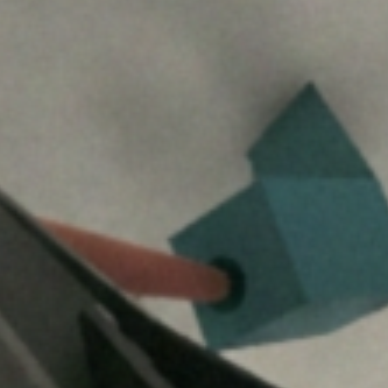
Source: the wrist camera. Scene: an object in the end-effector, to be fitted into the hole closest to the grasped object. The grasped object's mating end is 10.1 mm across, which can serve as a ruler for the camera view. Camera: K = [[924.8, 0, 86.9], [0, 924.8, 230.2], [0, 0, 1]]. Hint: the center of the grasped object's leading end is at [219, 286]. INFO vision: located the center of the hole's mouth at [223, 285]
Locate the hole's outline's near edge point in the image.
[246, 283]

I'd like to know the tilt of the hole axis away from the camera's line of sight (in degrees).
41.2

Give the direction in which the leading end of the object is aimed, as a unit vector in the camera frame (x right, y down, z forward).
[0.74, 0.17, 0.65]

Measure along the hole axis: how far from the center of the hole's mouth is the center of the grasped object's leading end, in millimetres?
1 mm

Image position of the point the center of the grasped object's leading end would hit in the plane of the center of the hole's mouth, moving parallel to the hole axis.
[222, 286]

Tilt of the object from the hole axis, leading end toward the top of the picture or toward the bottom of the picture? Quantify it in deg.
10.6° down

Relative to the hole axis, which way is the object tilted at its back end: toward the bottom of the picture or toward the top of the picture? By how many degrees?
10.6° up

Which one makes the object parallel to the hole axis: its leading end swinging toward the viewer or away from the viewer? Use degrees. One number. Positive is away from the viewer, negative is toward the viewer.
-2.2
